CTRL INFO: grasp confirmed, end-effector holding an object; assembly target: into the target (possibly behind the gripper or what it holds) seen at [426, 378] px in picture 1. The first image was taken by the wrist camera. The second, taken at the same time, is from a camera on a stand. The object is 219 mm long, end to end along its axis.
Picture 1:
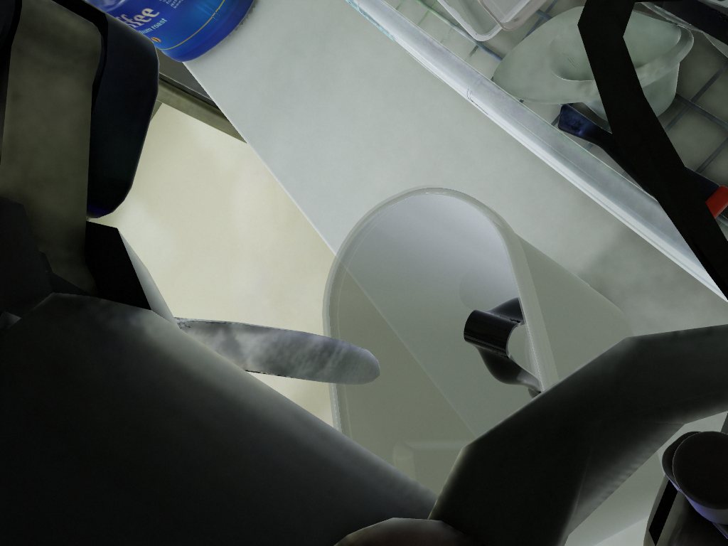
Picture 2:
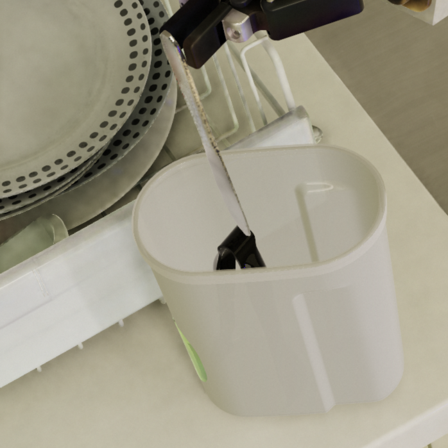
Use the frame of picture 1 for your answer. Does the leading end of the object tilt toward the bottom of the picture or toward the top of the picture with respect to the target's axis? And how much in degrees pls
0.0°
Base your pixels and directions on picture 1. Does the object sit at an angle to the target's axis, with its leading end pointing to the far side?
No
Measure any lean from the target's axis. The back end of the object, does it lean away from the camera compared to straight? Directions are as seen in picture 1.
Yes
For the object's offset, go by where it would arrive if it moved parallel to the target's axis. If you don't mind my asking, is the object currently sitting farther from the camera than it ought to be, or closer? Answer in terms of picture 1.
farther
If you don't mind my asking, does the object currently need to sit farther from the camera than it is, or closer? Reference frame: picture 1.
closer
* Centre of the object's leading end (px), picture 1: (378, 374)
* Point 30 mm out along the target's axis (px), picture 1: (383, 371)
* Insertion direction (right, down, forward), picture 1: [0.60, 0.21, 0.77]
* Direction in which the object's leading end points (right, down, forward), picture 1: [0.66, 0.21, 0.72]
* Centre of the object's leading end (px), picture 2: (246, 234)
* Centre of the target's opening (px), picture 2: (258, 209)
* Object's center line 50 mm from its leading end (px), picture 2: (230, 193)
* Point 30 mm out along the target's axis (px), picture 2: (250, 181)
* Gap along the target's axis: 2.3 mm
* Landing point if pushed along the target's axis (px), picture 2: (247, 236)
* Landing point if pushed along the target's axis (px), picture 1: (381, 374)
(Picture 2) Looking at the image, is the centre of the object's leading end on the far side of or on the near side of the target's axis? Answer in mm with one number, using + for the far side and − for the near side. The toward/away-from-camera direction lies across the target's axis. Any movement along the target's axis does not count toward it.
-18.8
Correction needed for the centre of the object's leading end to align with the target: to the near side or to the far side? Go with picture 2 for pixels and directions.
Far side
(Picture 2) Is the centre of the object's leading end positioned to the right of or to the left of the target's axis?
Left
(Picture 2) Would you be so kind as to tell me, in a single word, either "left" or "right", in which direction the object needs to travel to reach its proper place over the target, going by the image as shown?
right
